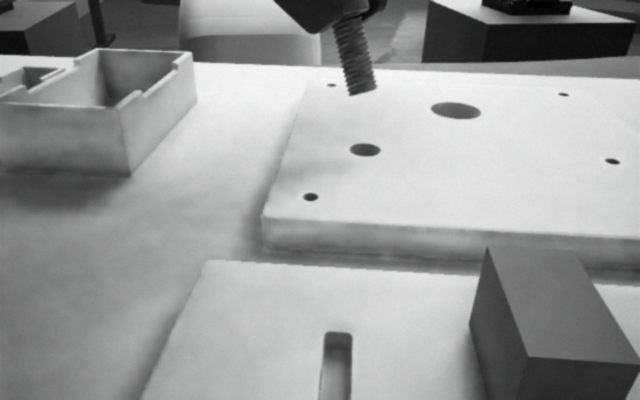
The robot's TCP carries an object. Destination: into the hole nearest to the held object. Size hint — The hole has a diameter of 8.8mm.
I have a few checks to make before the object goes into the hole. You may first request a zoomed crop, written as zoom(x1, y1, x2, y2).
zoom(260, 0, 500, 240)
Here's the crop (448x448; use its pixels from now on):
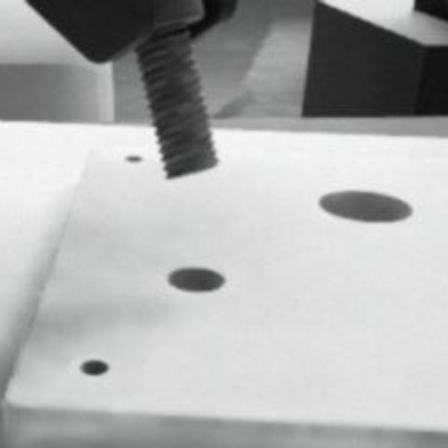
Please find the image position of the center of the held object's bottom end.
[193, 172]
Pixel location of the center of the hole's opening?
[196, 279]
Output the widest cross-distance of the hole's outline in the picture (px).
57
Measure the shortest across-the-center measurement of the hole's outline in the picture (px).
24
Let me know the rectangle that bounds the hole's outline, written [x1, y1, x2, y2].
[167, 267, 224, 291]
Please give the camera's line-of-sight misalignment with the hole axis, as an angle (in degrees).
66
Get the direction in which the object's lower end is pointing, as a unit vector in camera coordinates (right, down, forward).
[0.26, 0.93, 0.25]
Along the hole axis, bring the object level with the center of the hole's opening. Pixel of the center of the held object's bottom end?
[186, 282]
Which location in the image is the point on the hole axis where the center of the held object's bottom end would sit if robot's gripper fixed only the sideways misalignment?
[203, 169]
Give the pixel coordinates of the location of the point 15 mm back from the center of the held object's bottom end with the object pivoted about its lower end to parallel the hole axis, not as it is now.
[200, 64]
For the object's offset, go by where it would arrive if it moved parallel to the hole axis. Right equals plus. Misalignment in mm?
-1.5 mm
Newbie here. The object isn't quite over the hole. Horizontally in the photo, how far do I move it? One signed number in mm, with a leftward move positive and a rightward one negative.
-1.5 mm
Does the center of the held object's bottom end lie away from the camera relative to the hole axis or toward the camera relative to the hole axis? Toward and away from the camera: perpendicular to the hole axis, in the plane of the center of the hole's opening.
Toward
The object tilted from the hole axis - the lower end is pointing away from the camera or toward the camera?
Toward
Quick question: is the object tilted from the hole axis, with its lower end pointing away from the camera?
No
